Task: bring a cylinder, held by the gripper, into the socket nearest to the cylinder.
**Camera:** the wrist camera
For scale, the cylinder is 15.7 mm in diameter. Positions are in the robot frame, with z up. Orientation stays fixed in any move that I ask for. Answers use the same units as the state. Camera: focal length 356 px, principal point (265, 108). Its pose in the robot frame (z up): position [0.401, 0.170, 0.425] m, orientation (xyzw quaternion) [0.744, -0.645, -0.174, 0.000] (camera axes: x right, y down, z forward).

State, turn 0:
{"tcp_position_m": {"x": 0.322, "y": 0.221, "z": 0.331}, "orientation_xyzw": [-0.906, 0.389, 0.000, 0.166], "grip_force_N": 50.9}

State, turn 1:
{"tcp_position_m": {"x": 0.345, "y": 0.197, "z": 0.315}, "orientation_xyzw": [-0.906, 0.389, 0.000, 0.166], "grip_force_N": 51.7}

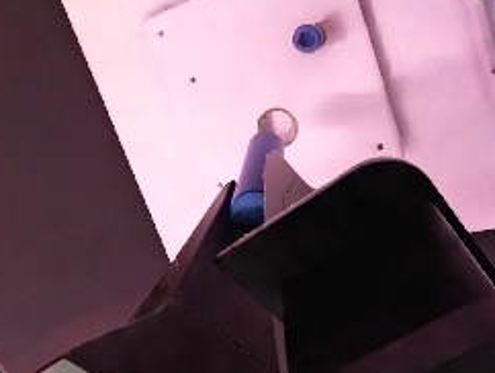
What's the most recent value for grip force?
51.7 N
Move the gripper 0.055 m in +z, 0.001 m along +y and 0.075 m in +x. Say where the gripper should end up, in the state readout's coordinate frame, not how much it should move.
{"x": 0.420, "y": 0.198, "z": 0.370}
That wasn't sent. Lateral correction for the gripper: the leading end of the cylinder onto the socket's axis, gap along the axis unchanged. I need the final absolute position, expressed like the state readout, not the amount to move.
{"x": 0.343, "y": 0.200, "z": 0.315}
